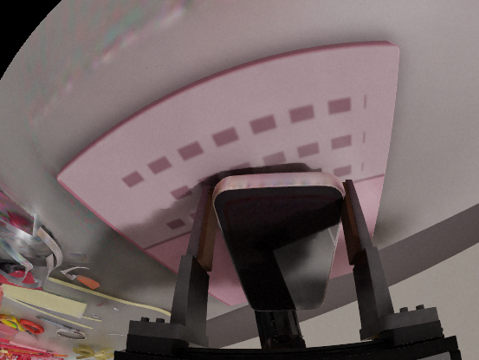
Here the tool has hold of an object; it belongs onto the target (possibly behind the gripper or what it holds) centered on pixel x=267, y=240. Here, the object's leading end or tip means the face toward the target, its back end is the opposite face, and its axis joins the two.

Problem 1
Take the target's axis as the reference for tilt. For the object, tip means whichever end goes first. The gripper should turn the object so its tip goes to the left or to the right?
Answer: So the tip goes to the left.
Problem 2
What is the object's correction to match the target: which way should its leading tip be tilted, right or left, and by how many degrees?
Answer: Left, 10 degrees
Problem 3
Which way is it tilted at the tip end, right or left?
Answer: right
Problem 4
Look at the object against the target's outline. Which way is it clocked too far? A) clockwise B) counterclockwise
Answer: A
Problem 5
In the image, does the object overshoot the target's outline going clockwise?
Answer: Yes.
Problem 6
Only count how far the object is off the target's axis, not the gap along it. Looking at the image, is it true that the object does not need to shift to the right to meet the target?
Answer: Yes
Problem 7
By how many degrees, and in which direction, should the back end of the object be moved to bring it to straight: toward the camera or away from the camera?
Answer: 8°, away from the camera
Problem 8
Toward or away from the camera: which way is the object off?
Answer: Toward the camera
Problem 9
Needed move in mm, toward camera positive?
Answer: -11.0 mm
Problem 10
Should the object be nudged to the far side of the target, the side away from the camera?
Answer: Yes
